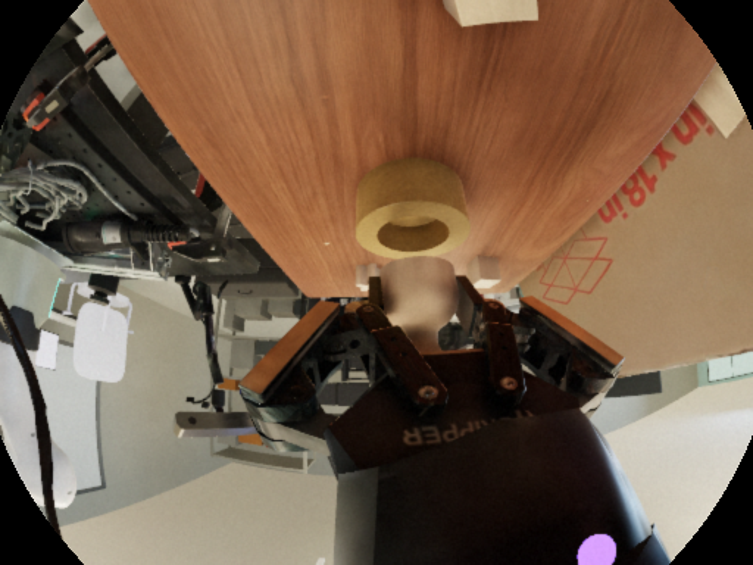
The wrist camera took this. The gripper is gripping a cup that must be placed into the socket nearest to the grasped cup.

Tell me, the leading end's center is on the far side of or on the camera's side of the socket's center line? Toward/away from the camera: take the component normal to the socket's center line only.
camera's side

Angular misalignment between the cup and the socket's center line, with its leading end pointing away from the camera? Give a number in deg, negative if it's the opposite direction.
0.1
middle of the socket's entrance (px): (413, 235)
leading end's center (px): (416, 271)
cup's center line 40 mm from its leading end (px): (420, 336)
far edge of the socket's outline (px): (414, 251)
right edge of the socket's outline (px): (449, 233)
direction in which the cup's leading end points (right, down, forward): [-0.01, -0.94, 0.34]
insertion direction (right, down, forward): [-0.01, -0.94, 0.34]
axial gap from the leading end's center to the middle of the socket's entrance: 32.2 mm
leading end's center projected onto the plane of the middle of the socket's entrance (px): (413, 226)
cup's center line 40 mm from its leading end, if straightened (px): (420, 336)
